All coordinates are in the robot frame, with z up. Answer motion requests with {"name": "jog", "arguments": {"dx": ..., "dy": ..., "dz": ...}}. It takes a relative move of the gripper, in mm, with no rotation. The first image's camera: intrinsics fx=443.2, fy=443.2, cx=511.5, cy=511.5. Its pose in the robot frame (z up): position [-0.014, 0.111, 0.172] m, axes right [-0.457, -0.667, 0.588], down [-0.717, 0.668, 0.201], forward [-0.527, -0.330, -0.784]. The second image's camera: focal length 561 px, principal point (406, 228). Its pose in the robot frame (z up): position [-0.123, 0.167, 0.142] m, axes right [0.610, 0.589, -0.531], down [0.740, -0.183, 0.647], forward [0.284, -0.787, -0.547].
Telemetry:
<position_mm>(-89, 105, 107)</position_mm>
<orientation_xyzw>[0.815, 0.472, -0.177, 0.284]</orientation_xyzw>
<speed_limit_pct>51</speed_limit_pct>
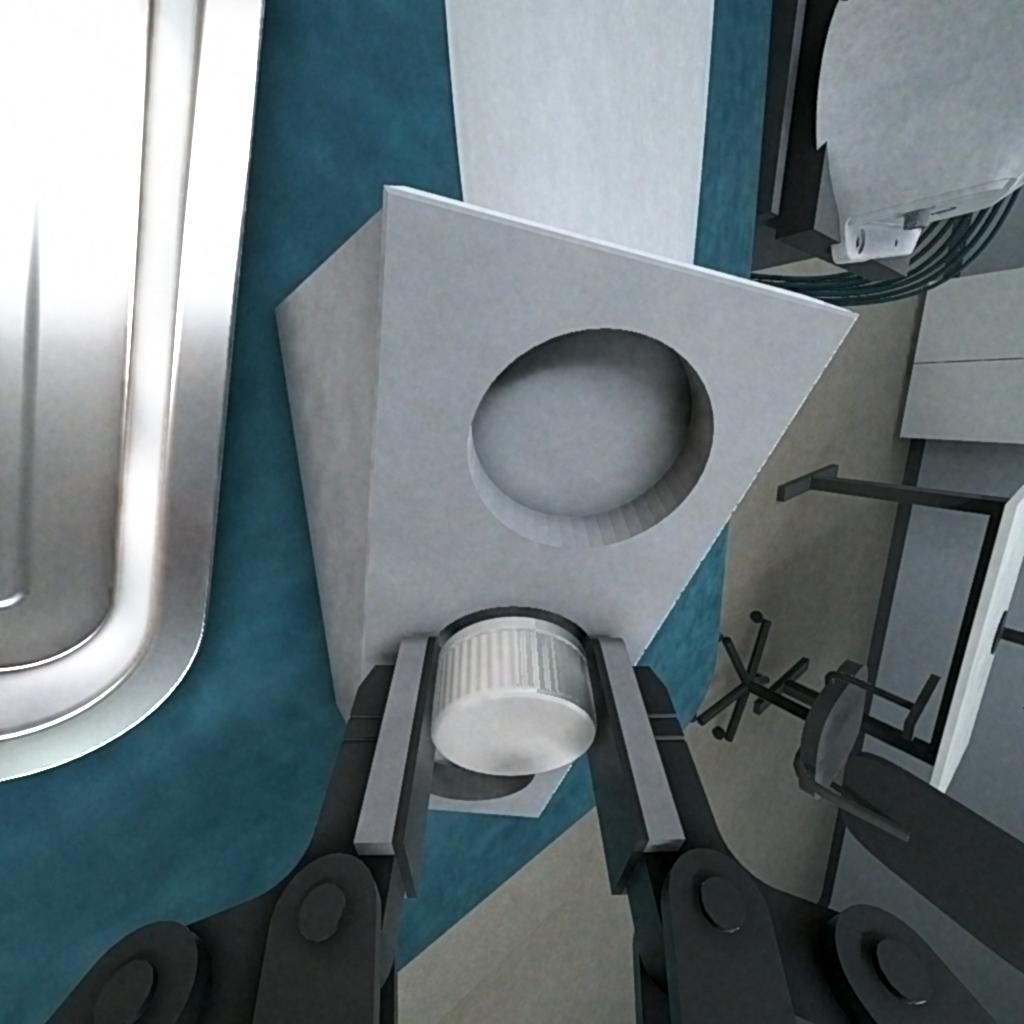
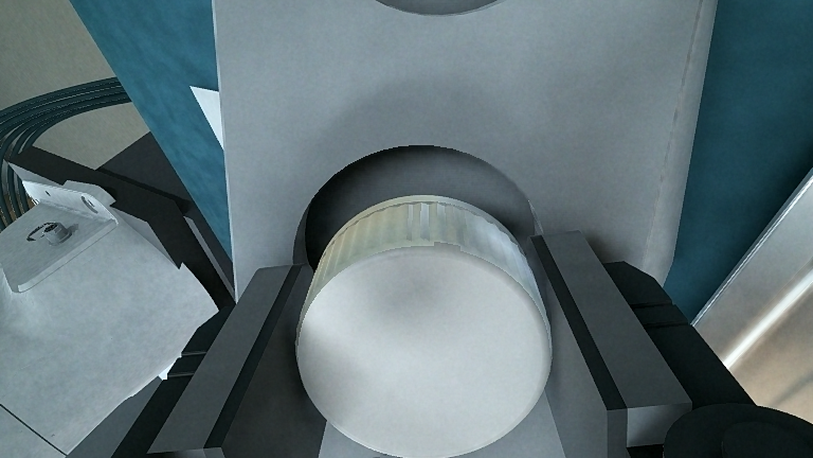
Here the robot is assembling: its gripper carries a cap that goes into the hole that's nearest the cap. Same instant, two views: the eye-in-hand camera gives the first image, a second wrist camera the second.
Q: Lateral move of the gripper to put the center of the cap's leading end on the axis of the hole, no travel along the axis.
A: {"name": "jog", "arguments": {"dx": -3, "dy": 1, "dz": -1}}
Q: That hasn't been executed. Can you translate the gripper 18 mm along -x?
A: {"name": "jog", "arguments": {"dx": -18, "dy": 0, "dz": 0}}
